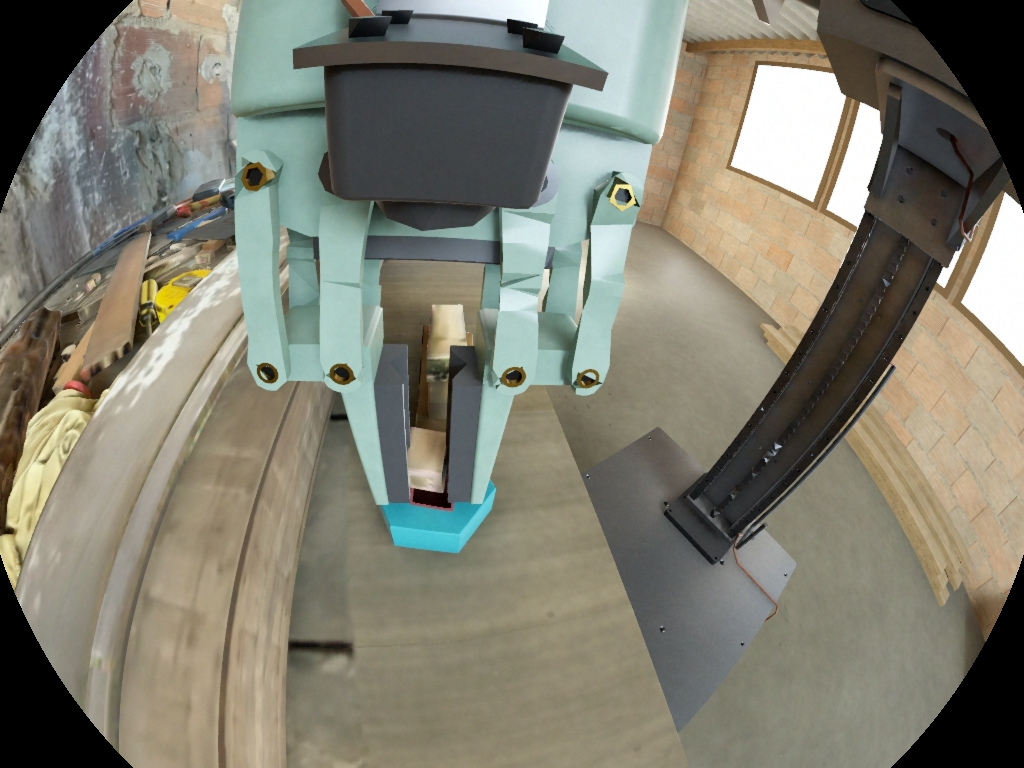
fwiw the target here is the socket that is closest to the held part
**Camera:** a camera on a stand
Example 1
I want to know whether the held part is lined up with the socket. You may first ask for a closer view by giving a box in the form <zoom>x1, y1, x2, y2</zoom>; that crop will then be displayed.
<zoom>380, 440, 490, 550</zoom>
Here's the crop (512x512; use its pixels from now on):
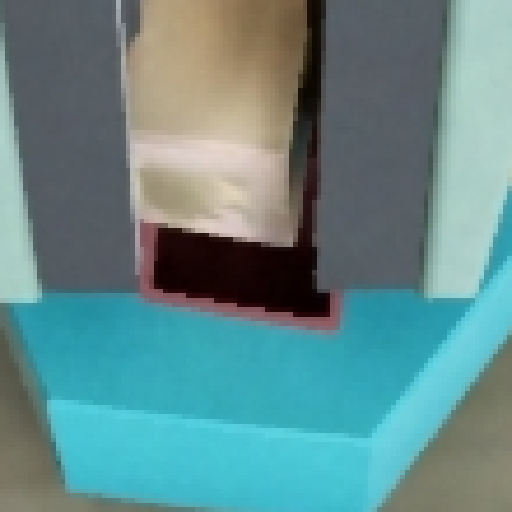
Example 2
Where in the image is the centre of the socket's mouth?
(241, 192)
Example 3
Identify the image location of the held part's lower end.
(219, 134)
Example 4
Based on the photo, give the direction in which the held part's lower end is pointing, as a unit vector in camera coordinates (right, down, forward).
[-0.16, 0.75, 0.65]
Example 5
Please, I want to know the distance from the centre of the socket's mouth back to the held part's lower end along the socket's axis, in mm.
2.5
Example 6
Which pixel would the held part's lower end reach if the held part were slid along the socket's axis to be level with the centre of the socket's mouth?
(220, 152)
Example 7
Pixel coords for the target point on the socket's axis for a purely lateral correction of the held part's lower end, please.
(240, 175)
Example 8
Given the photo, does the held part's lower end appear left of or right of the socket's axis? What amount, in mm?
1.7 mm left
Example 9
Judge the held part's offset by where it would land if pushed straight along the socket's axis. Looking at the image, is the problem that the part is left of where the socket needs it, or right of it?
It's left of it.
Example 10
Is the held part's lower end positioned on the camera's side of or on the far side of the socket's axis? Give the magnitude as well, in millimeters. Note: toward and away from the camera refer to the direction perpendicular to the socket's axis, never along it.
4.0 mm to the far side
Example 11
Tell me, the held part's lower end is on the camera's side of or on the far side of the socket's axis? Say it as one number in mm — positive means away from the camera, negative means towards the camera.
4.0
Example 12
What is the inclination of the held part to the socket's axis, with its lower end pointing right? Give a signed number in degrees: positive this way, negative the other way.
0
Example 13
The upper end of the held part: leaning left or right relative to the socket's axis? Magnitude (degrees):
0°
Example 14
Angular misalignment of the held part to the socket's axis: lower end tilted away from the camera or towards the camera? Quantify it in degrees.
0°
